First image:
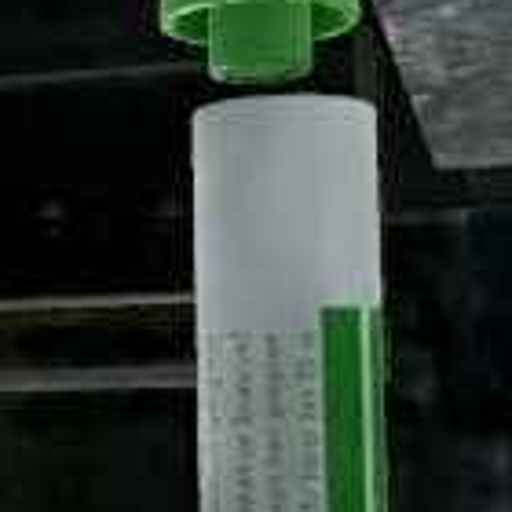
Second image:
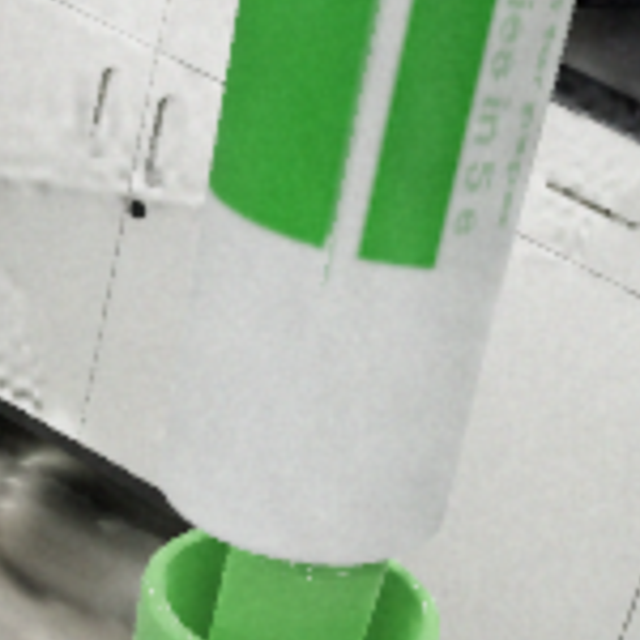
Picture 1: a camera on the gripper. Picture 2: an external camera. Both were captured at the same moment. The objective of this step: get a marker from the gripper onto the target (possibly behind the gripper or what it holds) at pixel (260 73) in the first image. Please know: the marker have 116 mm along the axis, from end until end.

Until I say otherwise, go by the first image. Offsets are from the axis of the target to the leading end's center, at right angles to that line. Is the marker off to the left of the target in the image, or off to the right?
It's off to the right.
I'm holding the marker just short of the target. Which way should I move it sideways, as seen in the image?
Left.
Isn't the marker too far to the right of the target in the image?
Yes
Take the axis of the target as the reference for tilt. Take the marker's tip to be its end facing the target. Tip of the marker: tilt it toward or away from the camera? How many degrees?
Away, 4°
